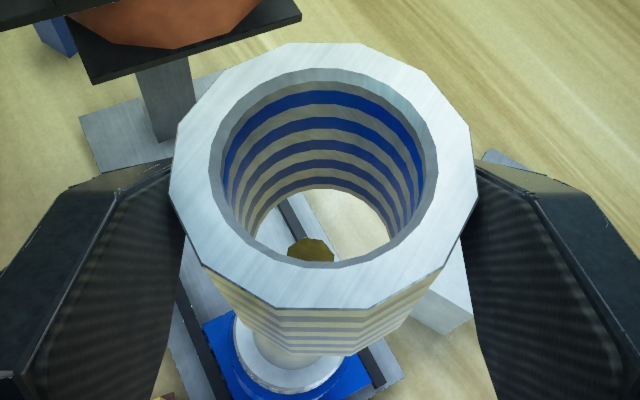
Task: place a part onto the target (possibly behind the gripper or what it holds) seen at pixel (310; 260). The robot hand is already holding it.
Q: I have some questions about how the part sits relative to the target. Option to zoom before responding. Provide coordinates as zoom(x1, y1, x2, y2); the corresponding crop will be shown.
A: zoom(160, 70, 490, 400)
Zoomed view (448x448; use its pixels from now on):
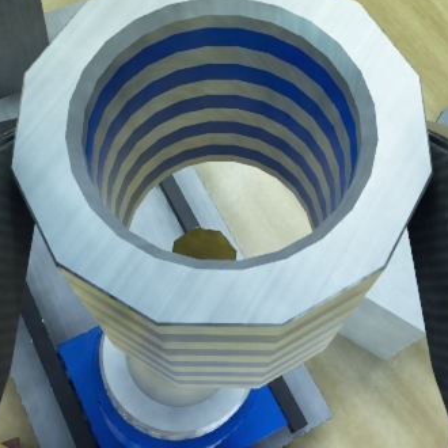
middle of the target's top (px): [203, 258]
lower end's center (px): [220, 248]
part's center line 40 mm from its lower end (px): [221, 137]
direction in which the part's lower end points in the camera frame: [0.00, 0.42, 0.91]
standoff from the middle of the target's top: 4.5 mm
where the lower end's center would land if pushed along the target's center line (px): [217, 257]
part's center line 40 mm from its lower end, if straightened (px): [257, 131]
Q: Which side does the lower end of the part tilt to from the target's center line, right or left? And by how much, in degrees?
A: right, 6°
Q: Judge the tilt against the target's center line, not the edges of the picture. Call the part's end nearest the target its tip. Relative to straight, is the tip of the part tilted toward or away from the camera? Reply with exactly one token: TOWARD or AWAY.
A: AWAY
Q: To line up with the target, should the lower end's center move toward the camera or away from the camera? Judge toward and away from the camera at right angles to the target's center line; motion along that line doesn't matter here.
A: toward
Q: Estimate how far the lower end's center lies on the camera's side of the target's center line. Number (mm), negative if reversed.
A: -1.0
